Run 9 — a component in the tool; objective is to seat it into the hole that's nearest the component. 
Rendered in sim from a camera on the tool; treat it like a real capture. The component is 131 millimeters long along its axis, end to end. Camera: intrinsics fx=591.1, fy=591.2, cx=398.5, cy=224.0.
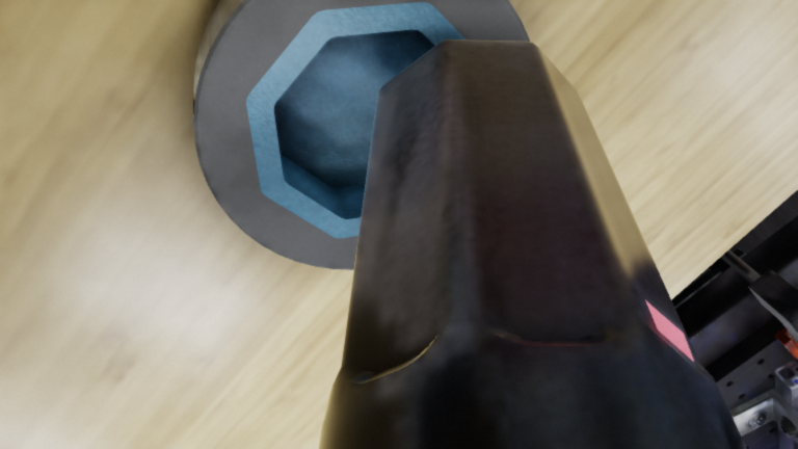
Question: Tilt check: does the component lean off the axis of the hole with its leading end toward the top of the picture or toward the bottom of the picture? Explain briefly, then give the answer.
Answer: Leading end at (473, 118)
50 mm back along its center line: (495, 284)
If it were straight, that would be at (567, 223)
The difference has a component of 63.3 px toward the bottom of the picture
At about 3.98 px/mm, that's 63.3 / 3.98 = 15.9 mm
Its rear end leans asin(15.9 / 50) = 19° that way, so its leading end points toward the top of the picture
=> Up

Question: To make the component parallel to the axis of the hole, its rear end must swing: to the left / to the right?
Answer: Right

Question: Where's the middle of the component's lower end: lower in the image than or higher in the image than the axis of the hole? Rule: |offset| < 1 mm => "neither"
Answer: Higher

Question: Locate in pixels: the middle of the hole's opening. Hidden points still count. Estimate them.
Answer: (378, 132)

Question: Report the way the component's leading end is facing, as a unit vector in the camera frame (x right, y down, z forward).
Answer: [-0.02, -0.80, 0.60]

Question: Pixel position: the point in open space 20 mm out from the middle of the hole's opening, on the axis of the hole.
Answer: (397, 166)

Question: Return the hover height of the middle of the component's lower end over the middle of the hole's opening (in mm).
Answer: 10.6 mm

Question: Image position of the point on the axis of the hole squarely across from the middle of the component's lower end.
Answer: (388, 149)

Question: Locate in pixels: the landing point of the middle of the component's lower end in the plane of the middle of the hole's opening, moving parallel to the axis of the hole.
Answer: (458, 103)
